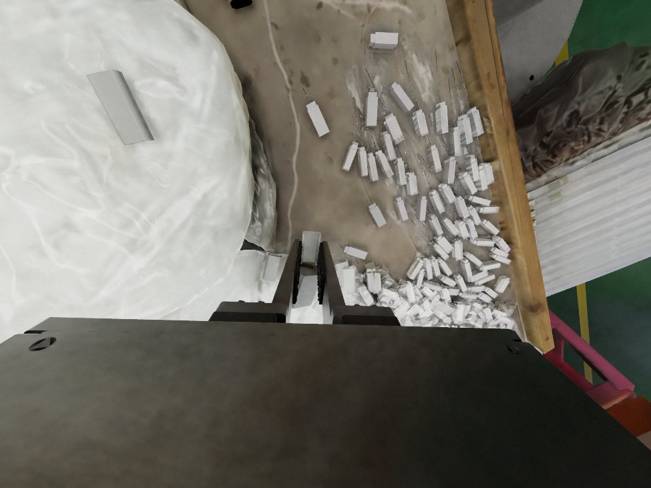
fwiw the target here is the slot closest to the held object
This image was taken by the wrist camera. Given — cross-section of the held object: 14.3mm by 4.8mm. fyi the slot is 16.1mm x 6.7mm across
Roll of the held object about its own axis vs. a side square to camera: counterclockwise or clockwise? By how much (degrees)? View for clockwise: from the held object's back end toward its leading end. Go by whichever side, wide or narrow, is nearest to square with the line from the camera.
Hard to tell from this view: somewhere between 15° clockwise and 13° counterclockwise. I'd look again from closer, or from another side.

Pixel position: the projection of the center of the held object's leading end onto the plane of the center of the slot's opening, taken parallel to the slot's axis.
(307, 267)

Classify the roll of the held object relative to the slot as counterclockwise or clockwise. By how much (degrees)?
Hard to tell from this view: probably between 7° clockwise and 21° counterclockwise. I'd look again from closer, or from another side.

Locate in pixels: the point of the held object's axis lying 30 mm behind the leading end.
(311, 234)

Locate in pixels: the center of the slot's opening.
(304, 265)

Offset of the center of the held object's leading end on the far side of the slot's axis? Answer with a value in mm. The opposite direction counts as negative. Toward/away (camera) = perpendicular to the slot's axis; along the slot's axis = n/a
-2.2

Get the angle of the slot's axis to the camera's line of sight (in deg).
62°

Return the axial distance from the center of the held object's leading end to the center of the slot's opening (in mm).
4.7 mm

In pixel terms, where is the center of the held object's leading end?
(308, 262)

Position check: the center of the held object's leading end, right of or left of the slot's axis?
right

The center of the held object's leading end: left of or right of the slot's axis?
right

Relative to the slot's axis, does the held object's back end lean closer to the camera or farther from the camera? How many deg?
closer, 17°

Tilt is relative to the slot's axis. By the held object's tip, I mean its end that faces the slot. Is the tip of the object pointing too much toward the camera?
No

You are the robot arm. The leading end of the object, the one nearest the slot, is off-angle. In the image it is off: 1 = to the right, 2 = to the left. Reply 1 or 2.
1

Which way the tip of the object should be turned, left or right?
It should be turned to the left.

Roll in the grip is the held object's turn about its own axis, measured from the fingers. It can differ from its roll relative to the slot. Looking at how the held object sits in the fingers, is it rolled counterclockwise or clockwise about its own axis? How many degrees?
Can't tell exactly from this view: probably between 21° clockwise and 8° counterclockwise. A closer look or another angle would help.
